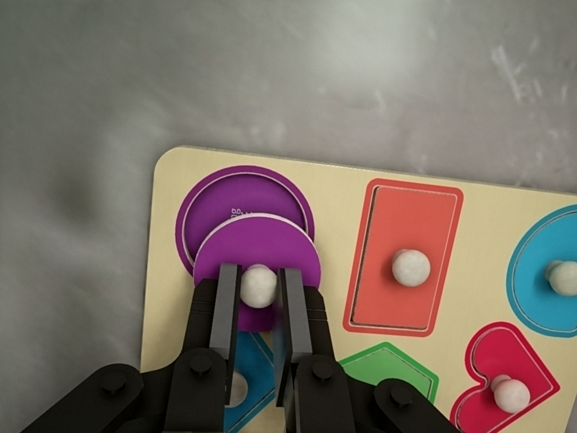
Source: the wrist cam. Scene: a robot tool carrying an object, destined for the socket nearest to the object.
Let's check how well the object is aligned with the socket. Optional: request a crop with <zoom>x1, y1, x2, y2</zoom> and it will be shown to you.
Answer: <zoom>110, 100, 400, 390</zoom>
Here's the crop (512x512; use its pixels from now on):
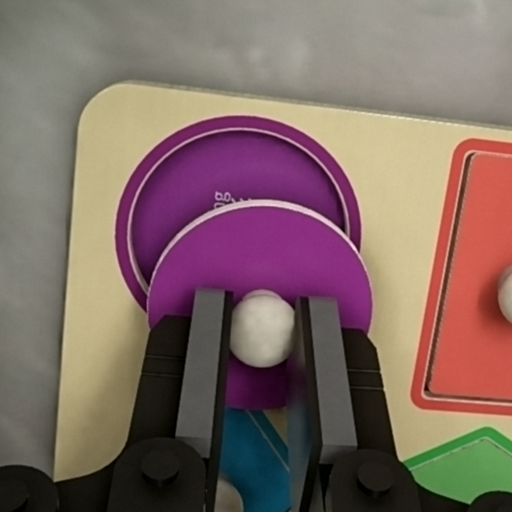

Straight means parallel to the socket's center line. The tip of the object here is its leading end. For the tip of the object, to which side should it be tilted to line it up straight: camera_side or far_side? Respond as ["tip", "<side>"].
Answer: ["tip", "far_side"]

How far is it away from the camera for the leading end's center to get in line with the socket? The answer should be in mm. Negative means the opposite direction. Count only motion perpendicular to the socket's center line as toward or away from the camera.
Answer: -10.7

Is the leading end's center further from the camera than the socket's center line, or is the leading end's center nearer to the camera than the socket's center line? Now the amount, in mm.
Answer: 10.7 mm further

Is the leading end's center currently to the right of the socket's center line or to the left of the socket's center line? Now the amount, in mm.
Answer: 2.6 mm right

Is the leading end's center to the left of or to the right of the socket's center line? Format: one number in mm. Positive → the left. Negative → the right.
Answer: -2.6

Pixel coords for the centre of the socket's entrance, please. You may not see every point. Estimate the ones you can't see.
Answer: [240, 237]

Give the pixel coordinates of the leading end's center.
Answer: [260, 304]

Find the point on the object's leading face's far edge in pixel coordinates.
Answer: [271, 400]

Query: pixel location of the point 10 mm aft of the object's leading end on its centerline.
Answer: [262, 328]

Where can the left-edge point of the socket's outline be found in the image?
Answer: [129, 249]

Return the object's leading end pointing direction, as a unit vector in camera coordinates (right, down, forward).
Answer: [-0.10, -0.31, 0.94]

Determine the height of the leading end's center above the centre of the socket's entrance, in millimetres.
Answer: 10.1

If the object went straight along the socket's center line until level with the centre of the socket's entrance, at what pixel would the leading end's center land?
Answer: [258, 286]
